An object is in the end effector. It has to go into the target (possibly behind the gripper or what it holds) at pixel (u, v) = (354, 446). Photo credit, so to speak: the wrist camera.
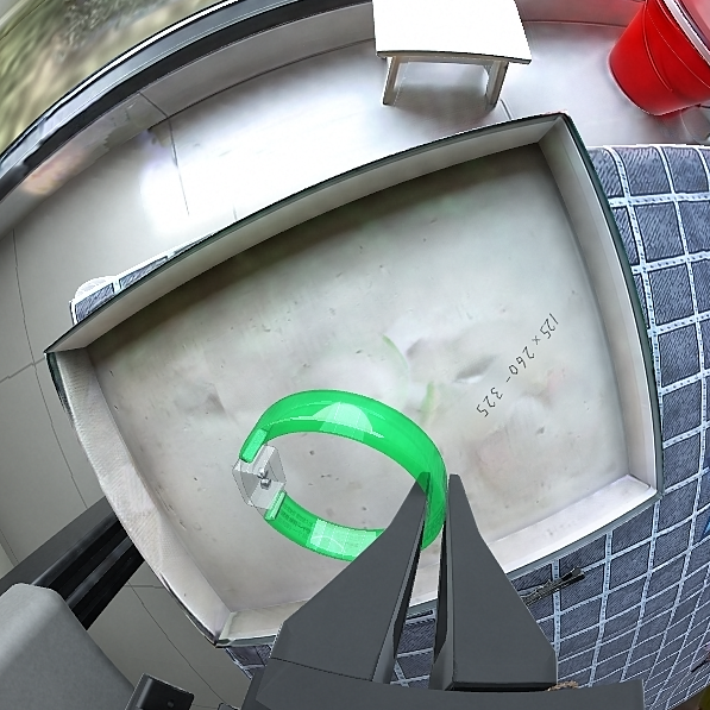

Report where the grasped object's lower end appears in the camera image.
(346, 475)
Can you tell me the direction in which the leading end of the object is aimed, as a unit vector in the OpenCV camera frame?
[0.18, -0.52, 0.83]
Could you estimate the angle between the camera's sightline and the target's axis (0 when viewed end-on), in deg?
22.2
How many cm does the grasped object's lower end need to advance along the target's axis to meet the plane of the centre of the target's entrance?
2.4 cm
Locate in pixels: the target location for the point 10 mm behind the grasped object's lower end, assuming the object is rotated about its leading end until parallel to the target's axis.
(344, 488)
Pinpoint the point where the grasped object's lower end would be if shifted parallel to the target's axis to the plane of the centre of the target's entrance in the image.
(351, 450)
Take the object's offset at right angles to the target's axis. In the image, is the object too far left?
Yes
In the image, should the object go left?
No
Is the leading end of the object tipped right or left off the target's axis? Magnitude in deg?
6.2 degrees right
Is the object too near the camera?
No
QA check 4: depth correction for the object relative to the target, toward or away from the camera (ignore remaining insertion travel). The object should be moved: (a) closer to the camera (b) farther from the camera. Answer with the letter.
a
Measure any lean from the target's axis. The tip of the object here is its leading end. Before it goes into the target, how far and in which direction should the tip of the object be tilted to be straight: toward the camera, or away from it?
24.7° away from the camera
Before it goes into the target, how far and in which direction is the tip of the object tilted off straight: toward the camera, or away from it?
24.7° toward the camera
